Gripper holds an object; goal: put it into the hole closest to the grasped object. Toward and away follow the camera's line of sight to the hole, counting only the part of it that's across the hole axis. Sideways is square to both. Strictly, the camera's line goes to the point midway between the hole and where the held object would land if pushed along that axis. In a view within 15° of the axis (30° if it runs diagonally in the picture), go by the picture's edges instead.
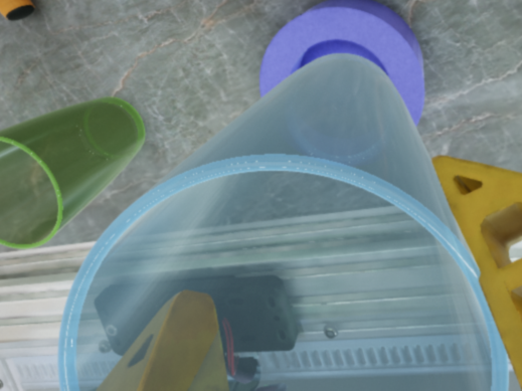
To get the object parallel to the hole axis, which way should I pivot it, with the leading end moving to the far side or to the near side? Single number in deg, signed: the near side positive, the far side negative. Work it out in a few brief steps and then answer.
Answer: If it were straight, the object would be seen about 28° from end-on
It's seen about 20° from end-on
Its back end leans 28 - 20 = 8° to the near side, so its leading end points to the far side
So: 8
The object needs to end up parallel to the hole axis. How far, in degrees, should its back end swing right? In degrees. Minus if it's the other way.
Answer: -4
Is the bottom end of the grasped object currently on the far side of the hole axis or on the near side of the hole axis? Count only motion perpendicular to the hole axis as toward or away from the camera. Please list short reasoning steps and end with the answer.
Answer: Leading end at (342, 108), hole at (339, 90)
Gap along the axis ≈ 38.3 mm
Pushed straight in, it lands at (353, 83)
Its miss has a component of 12.9 px to the near side
Scale that way ≈ 1.39 px/mm
Offset = 12.9 / 1.39 = 9.3 mm
So: near side
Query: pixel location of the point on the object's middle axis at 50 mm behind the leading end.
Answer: (332, 149)
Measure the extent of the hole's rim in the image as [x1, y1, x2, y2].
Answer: [289, 39, 391, 138]
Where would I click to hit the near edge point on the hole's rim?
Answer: (361, 45)
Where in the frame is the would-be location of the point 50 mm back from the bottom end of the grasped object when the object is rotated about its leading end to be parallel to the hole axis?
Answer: (319, 160)
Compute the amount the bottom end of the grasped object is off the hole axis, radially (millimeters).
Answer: 11.4 mm
